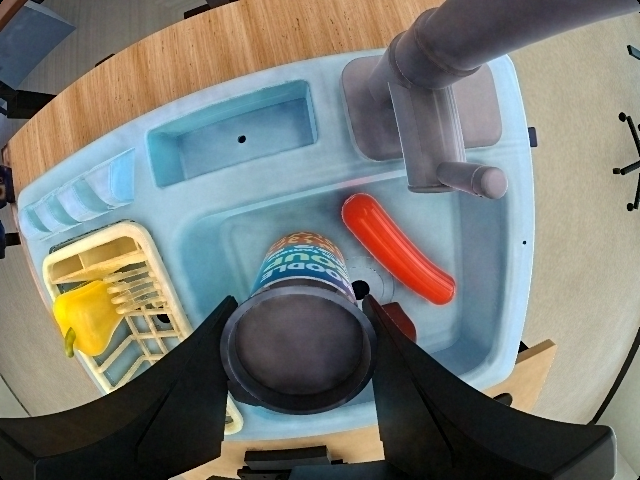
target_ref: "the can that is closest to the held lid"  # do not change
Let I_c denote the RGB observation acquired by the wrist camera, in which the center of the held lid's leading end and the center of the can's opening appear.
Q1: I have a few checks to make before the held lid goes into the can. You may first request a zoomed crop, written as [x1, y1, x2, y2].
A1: [200, 220, 400, 420]
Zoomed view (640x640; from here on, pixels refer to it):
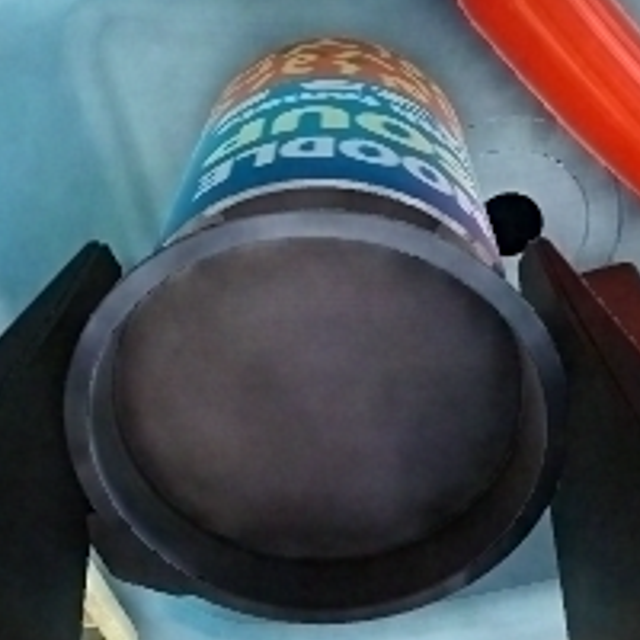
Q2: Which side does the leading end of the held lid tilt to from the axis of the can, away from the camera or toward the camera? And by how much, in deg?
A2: Away, 6°
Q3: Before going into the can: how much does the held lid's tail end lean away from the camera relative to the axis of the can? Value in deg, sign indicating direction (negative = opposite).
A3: -6
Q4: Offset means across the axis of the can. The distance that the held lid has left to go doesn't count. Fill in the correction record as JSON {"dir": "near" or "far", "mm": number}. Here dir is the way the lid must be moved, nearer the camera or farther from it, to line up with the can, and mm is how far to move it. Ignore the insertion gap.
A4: {"dir": "far", "mm": 3.3}
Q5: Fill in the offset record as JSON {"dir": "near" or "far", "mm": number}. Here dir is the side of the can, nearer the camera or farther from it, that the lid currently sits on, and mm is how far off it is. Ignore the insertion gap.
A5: {"dir": "near", "mm": 3.3}
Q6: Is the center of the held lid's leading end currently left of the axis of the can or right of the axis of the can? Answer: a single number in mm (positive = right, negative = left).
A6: -0.7
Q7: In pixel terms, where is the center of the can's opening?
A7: [324, 357]
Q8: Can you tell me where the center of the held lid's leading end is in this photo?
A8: [317, 403]
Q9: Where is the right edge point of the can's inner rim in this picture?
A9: [513, 362]
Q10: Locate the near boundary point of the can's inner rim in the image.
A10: [333, 184]
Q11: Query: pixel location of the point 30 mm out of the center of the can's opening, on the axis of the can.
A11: [319, 487]
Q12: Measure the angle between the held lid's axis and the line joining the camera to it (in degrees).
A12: 32°
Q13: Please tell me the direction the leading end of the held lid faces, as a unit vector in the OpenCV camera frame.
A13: [-0.04, -0.18, 0.98]
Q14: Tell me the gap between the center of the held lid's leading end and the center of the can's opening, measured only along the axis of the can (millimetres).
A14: 16.1 mm
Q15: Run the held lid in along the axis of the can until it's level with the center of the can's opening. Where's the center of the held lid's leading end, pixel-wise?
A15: [320, 340]
